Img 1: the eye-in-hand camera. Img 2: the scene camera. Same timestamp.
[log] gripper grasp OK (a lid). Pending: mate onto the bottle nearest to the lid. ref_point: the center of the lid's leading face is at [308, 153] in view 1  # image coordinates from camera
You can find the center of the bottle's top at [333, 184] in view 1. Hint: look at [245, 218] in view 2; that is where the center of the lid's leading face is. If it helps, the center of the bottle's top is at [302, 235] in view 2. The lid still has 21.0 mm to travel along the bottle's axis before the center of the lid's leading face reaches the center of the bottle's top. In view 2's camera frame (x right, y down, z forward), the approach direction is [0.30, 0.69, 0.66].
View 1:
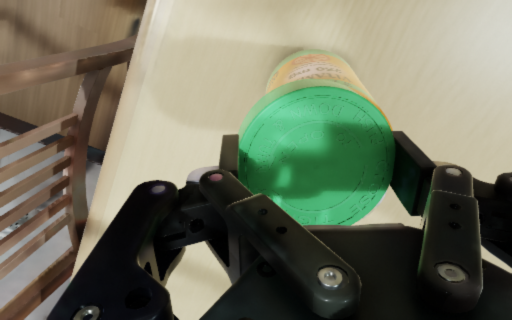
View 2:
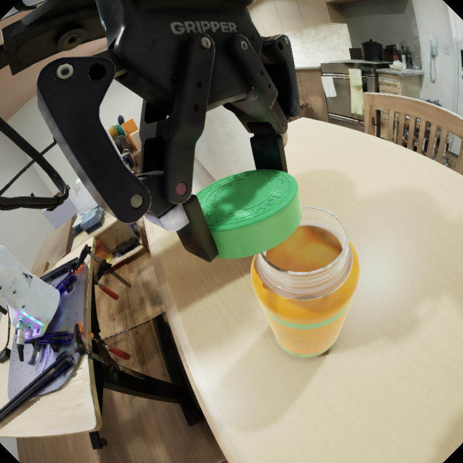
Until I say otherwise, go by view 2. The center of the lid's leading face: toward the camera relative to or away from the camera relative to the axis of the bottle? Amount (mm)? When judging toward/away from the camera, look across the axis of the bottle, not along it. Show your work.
View 2: leading end at [245, 218], bottle at [302, 235]
View 1: leading end at [308, 153], bottle at [333, 184]
Let g be the gap along the axis, d the offset away from view 2's camera, and s the offset to the right in view 2
s ≈ -33.4 mm
In view 2 it looks 14.2 mm out along the axis: 0.68 g + 0.72 d + 0.12 s = 14.2
In view 1 it looks -7.3 mm across the axis (right is positive): 0.93 d + 0.37 s = -7.3
Solving: g = 21.0 mm, d = 5.4 mm
Answer: 5.4 mm away
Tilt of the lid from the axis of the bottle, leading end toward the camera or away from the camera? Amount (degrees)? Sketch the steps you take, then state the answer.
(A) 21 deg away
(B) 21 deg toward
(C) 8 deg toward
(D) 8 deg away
If it were straight, the lid would be seen about 51° from end-on
It's seen about 59° from end-on
Its back end leans 59 - 51 = 8° away from the camera, so its leading end points toward the camera
Answer: C
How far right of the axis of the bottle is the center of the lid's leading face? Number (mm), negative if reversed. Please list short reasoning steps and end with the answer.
Leading end at [245, 218], bottle at [302, 235]
Gap along the axis ≈ 21.0 mm
Pushed straight on, it lands at [253, 240]
Its miss has a component of 49.3 px left
Scale that way ≈ 1.48 px/mm
Offset = 49.3 / 1.48 = 33.3 mm
Answer: -33.3
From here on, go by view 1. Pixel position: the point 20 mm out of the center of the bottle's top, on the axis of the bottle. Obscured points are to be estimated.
[338, 204]
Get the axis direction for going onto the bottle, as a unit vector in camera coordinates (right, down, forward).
[0.06, -0.44, 0.89]
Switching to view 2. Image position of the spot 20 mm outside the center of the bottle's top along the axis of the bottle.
[300, 212]
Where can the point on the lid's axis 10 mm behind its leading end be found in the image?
[241, 205]
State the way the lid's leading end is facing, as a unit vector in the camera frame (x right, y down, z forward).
[0.29, 0.78, 0.55]
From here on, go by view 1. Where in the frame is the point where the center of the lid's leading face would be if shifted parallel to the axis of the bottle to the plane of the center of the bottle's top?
[305, 136]
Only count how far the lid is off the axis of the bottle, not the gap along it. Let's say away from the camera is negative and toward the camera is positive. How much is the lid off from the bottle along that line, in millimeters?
+32.7 mm
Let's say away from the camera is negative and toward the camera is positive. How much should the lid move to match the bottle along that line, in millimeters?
-32.7 mm
